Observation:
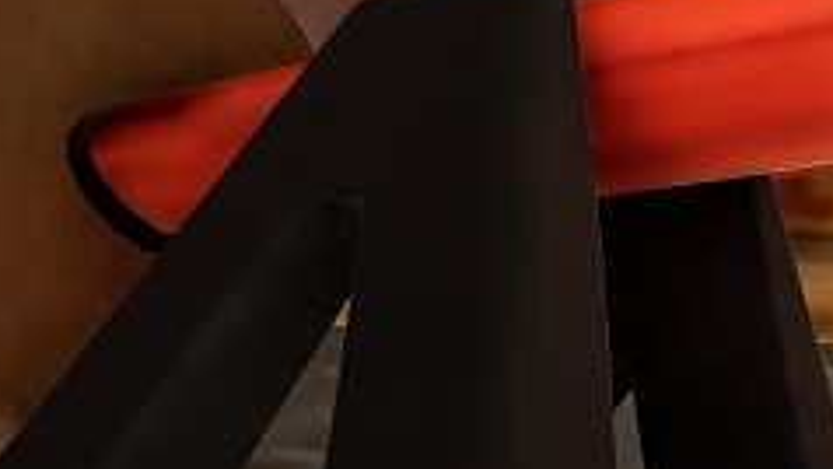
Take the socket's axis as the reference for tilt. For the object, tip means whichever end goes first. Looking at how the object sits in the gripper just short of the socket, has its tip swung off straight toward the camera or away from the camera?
Its tip has swung 3° away from the camera.
